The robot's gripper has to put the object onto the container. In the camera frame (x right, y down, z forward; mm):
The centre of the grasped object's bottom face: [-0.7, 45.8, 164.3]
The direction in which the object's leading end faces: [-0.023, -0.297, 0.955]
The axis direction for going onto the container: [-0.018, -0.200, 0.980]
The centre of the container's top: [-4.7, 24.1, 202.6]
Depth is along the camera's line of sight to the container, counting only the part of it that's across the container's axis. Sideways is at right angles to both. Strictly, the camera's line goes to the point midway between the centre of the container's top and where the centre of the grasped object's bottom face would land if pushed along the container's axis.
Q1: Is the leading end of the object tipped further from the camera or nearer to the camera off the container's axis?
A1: nearer
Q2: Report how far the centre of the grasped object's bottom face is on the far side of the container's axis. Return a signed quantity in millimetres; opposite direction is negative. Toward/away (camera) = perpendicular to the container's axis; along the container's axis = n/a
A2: 13.5
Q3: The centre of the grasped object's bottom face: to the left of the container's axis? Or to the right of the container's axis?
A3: right
